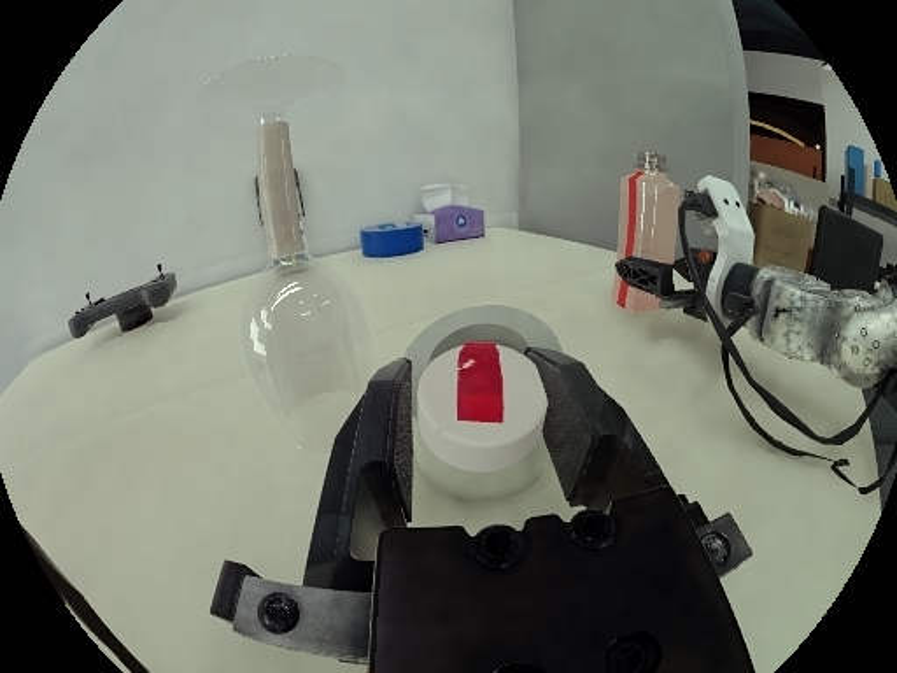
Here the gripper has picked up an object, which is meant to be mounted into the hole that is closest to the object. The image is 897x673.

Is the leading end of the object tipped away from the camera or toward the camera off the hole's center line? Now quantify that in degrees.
2 degrees toward
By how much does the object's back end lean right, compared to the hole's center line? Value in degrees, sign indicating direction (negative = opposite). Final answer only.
12
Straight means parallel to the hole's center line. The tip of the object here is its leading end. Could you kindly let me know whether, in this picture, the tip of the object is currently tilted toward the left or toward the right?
The tip is tilted toward the left.
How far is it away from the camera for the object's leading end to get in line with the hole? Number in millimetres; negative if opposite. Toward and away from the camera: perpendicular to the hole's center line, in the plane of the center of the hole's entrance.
27.7
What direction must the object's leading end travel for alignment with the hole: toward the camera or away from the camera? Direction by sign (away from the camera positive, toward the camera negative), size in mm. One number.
27.7
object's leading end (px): (481, 414)
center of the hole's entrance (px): (478, 360)
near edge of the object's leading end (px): (495, 471)
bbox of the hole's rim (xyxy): [427, 323, 531, 406]
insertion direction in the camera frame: [0.22, 0.68, 0.70]
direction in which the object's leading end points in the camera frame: [0.03, 0.74, 0.68]
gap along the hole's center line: 6.6 mm
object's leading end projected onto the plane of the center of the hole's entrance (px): (484, 424)
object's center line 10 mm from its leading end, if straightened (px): (476, 398)
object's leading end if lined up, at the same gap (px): (475, 349)
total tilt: 12 degrees
